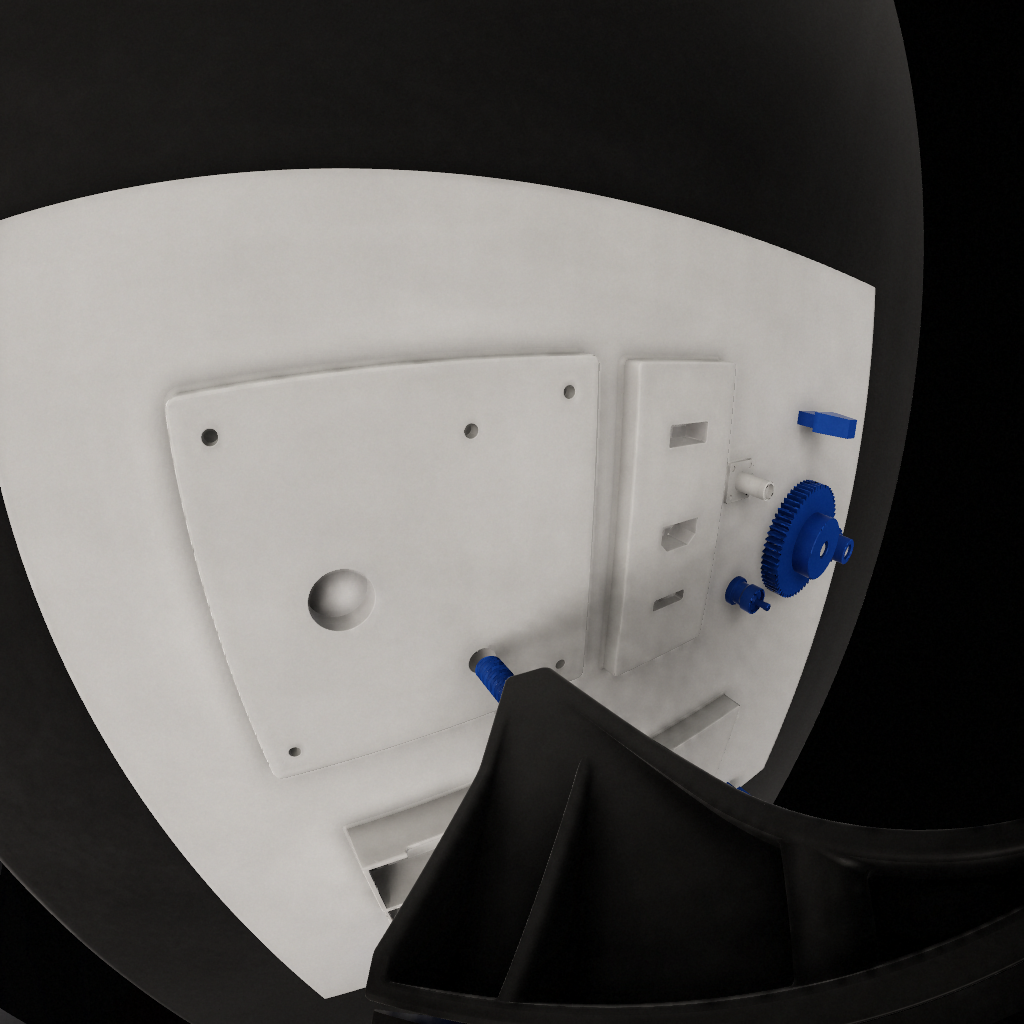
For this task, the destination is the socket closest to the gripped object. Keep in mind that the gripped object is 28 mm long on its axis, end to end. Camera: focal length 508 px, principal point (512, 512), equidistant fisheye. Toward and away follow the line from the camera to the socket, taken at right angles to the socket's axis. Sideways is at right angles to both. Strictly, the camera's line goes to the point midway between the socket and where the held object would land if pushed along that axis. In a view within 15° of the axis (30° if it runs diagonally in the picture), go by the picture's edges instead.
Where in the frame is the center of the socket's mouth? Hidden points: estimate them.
(482, 661)
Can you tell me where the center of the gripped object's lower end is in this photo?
(488, 667)
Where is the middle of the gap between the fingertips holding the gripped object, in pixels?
(543, 686)
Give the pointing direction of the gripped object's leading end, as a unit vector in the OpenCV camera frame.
[-0.43, -0.22, 0.87]
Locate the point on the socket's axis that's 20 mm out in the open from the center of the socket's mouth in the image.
(515, 699)
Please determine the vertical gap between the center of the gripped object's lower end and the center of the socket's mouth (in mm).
9
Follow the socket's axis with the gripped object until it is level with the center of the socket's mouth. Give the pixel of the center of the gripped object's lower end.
(474, 651)
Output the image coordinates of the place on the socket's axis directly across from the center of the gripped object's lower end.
(496, 677)
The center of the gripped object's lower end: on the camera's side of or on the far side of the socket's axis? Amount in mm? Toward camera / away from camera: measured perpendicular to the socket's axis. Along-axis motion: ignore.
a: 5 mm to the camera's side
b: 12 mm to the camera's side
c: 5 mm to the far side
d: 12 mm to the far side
a
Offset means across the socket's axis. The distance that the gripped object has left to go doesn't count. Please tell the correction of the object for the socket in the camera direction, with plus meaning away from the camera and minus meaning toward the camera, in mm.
+5 mm
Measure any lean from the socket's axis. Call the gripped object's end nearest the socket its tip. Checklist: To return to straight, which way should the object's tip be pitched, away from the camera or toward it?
The tip should be pitched 7° toward the camera.
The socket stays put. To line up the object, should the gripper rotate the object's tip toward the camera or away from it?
Rotate the tip 7° toward the camera.
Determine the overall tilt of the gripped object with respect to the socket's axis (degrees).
7
